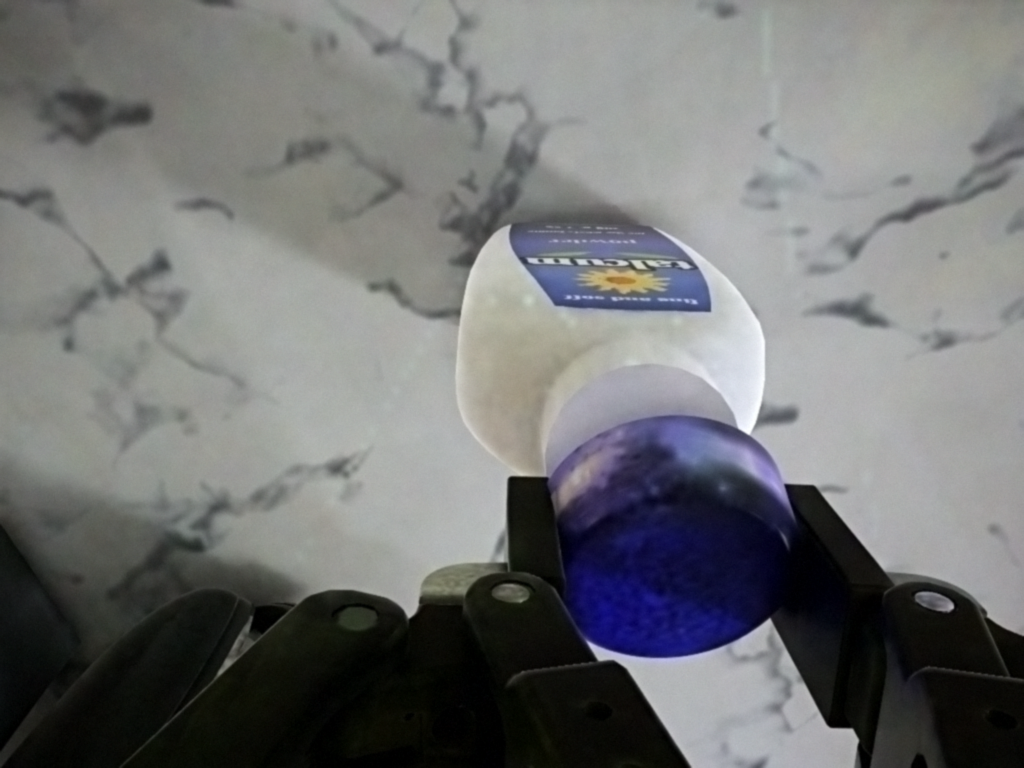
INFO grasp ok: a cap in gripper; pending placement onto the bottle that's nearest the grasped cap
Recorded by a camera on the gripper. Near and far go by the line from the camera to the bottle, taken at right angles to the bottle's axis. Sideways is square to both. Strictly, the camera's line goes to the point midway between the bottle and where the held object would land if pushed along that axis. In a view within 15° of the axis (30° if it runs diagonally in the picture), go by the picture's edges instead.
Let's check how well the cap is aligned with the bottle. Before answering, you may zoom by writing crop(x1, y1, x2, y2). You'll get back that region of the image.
crop(450, 298, 920, 768)
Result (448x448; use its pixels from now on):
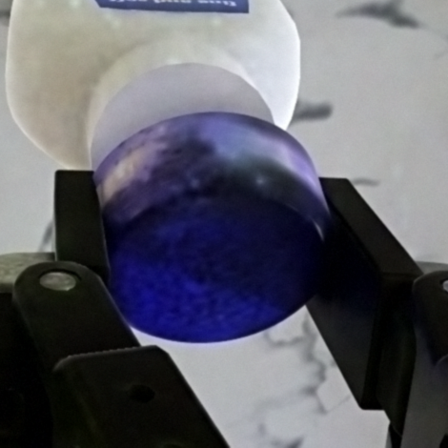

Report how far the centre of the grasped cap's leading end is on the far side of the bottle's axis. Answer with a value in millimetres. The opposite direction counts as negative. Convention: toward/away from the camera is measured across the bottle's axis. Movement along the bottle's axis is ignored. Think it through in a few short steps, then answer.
Leading end at [200, 200], bottle at [184, 152]
Gap along the axis ≈ 20.6 mm
Pushed straight on, it lands at [182, 155]
Its miss has a component of 2.1 px farther from the camera
Scale that way ≈ 4.77 px/mm
Offset = 2.1 / 4.77 = 0.4 mm
Answer: 0.4

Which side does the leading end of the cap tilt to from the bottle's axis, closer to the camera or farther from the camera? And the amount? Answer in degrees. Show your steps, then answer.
If it were straight, the cap would be seen about 27° from end-on
It's seen about 44° from end-on
Its tail end leans 44 - 27 = 17° farther from the camera, so its leading end points closer to the camera
Answer: 17° closer

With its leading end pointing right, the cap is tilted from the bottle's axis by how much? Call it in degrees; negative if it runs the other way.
7

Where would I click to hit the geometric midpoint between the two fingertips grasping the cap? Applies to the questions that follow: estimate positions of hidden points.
[195, 220]

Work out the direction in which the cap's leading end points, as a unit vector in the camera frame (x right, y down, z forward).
[-0.02, -0.60, 0.80]

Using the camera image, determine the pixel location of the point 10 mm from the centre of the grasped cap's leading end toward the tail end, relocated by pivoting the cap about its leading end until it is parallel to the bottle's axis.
[210, 227]
